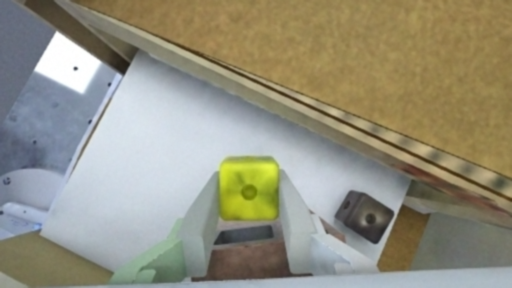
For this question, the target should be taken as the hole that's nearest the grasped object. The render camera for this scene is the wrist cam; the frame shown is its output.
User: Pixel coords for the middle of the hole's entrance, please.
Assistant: (244, 234)
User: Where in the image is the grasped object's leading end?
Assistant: (249, 211)
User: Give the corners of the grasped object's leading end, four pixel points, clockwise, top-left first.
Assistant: (225, 203), (272, 203), (278, 221), (220, 222)
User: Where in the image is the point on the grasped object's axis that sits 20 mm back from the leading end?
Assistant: (249, 181)
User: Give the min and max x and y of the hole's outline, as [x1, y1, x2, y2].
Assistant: [212, 224, 274, 245]
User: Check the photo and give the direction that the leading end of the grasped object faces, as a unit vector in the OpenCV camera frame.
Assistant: [-0.01, 1.00, 0.08]
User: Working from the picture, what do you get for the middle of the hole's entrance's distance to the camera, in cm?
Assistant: 17.7 cm
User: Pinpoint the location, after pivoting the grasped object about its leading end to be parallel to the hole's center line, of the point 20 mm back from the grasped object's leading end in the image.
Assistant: (245, 180)
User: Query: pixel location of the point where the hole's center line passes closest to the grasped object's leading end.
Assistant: (242, 211)
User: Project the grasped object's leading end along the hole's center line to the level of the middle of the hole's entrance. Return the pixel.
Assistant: (251, 234)
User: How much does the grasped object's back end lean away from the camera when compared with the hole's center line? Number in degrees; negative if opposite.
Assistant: -11
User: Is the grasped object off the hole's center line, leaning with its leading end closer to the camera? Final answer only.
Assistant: no
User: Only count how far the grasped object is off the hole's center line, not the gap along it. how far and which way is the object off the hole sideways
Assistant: 4 mm right
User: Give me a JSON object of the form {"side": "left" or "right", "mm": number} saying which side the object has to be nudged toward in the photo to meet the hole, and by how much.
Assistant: {"side": "left", "mm": 4}
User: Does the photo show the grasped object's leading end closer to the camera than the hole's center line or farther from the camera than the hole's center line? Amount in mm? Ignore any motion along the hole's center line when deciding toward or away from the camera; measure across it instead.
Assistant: Can't tell exactly from this view: somewhere between 14 mm closer and 3 mm closer. A closer look or another angle would help.
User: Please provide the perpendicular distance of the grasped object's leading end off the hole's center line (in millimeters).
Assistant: 6
